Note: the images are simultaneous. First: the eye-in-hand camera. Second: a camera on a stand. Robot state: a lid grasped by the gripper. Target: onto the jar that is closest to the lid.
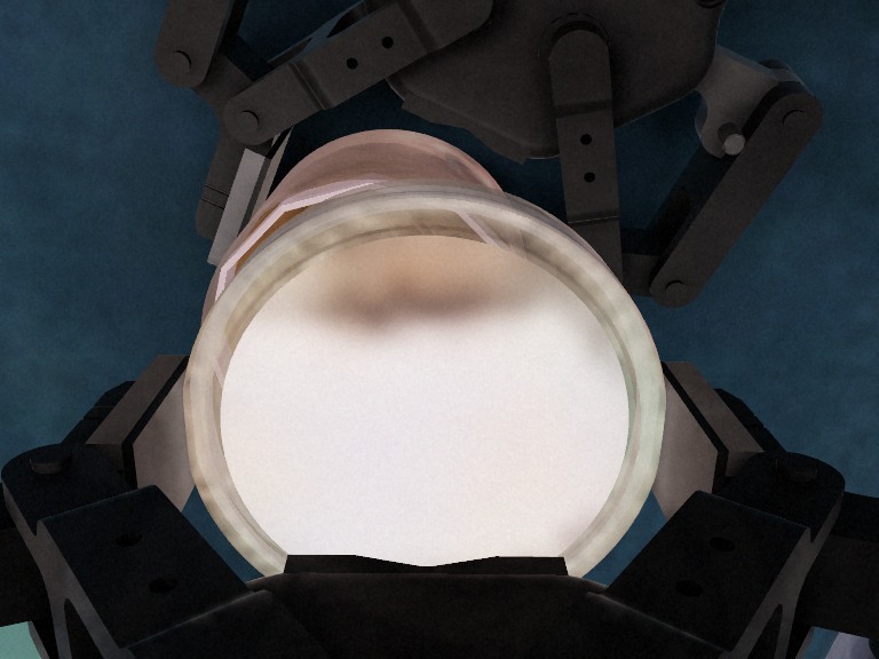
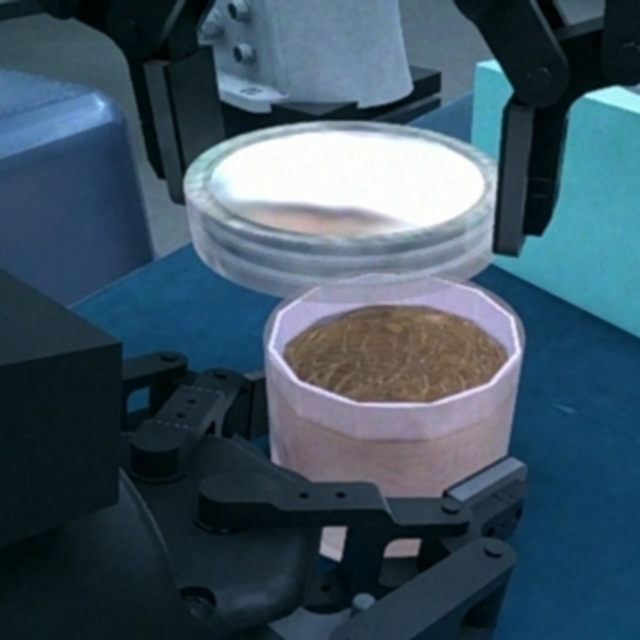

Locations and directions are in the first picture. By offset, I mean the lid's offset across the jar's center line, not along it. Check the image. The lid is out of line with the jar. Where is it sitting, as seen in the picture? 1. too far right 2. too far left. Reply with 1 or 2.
1
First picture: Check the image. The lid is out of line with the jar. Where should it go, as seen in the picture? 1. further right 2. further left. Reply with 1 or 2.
2
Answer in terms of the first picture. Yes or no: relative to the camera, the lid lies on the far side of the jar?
No
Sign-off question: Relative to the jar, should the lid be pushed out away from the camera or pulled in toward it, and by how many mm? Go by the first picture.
Out away from the camera, 5 mm
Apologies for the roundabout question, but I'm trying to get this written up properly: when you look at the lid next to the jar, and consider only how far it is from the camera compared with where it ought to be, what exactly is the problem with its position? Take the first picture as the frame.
It's too close to the camera
